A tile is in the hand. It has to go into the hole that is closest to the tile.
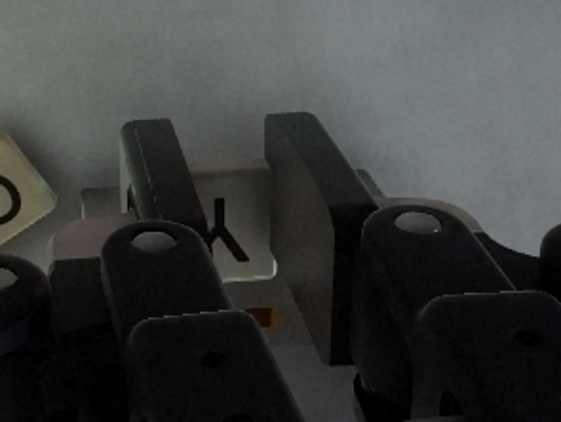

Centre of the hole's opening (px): (212, 320)
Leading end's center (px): (213, 278)
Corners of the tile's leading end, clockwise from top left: (150, 274), (271, 266), (278, 281), (154, 289)
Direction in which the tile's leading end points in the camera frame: [0.04, 0.93, 0.36]
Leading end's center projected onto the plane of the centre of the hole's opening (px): (214, 329)
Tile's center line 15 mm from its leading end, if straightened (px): (212, 190)

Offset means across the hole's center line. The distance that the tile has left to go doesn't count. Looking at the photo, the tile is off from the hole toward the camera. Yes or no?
Yes

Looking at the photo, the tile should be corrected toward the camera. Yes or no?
No

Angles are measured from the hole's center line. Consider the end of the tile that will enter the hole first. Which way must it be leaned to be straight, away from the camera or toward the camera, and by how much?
Toward the camera, 1.7°

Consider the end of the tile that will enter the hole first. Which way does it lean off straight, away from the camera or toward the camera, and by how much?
Away from the camera, 1.7°

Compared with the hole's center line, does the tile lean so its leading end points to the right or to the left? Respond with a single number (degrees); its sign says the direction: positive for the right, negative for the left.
-1.3

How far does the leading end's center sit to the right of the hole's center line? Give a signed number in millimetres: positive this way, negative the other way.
0.4

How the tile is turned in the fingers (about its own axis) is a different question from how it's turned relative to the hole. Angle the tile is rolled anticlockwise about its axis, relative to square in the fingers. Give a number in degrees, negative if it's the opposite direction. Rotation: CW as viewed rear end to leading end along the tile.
0.5
